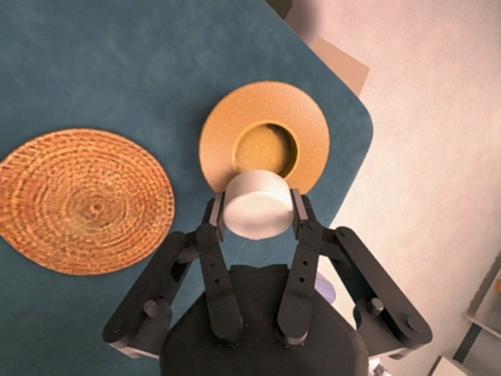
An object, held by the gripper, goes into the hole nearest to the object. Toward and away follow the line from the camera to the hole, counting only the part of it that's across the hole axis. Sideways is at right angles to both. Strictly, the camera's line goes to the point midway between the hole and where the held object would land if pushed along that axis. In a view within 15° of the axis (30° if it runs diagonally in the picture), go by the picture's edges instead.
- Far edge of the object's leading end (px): (269, 213)
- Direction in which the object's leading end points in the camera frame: [0.01, -0.67, 0.75]
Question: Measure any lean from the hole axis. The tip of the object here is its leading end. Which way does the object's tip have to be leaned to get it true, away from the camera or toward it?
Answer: Away
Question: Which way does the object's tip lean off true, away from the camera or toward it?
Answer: Toward
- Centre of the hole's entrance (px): (266, 156)
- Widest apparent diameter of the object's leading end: 63 px
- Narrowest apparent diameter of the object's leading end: 46 px
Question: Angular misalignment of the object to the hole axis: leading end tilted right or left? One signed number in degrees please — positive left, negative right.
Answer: -14
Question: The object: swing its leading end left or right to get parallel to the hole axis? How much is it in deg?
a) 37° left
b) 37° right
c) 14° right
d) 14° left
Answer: d
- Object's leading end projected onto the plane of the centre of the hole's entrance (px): (254, 187)
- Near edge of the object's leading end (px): (242, 172)
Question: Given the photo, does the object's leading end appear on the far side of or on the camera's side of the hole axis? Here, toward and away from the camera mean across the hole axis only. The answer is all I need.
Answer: Far side
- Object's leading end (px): (257, 195)
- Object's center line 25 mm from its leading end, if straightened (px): (263, 210)
